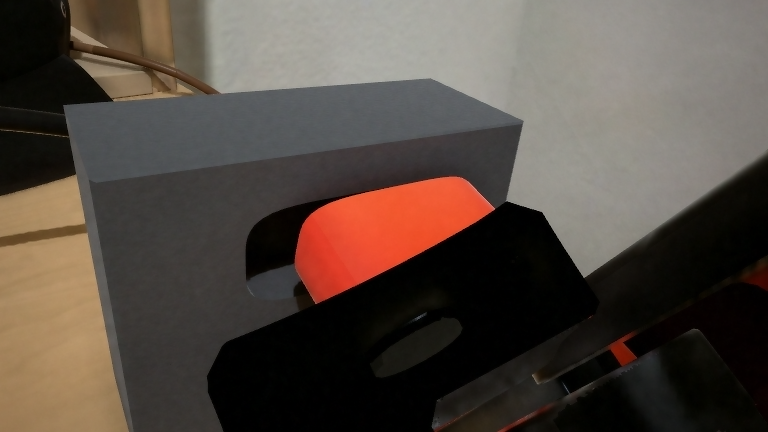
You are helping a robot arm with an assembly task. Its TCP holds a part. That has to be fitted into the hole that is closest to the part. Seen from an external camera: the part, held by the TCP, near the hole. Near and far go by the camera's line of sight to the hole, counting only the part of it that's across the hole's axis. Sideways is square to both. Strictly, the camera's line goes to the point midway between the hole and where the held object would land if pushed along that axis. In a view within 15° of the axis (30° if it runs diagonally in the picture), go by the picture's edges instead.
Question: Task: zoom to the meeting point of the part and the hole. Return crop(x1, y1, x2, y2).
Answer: crop(140, 60, 510, 430)
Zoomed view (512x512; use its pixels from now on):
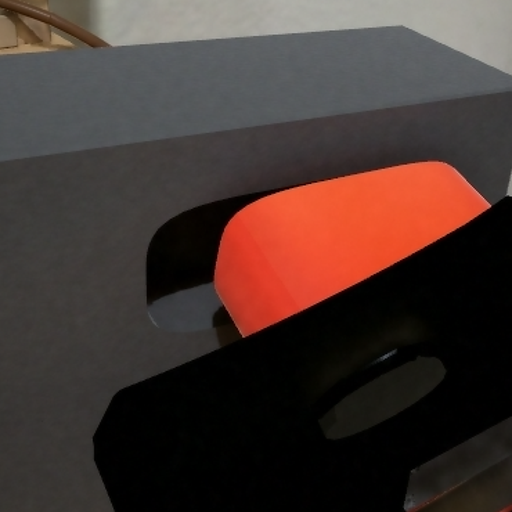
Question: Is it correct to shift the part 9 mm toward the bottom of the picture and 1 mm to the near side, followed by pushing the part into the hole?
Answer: No. Tilt the part's back end 8° toward the top of the picture and 11° to the near side, pivoting on its leading end. Then make that move, and push it straight in.
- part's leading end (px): (339, 226)
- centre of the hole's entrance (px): (280, 251)
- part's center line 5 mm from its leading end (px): (357, 248)
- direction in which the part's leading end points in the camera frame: [-0.50, -0.64, 0.59]
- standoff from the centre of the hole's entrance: 5 mm
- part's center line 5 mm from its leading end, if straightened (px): (358, 241)
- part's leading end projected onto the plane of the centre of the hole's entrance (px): (324, 212)
